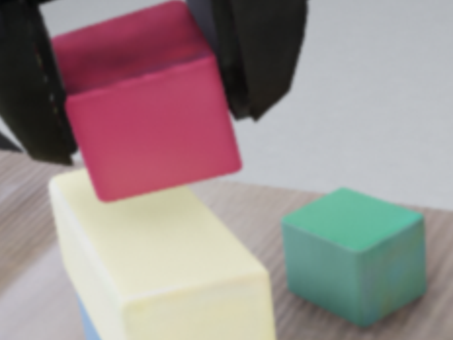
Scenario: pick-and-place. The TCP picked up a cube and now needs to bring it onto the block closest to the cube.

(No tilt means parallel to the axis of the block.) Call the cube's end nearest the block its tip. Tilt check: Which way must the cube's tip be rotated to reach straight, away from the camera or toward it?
The tip must be rotated 10° toward the camera.
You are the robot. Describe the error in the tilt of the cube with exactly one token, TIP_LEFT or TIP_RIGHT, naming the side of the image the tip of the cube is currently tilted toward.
TIP_RIGHT
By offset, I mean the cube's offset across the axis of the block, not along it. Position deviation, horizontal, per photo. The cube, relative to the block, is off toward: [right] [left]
Right
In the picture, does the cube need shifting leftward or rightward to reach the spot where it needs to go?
It needs shifting leftward.
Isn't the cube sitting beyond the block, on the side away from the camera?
Yes
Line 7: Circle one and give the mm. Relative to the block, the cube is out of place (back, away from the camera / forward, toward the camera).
Back, away from the camera, 8 mm
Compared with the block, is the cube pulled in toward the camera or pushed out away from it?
Pushed out
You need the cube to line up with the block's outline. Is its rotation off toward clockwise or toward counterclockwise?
It's off toward clockwise.
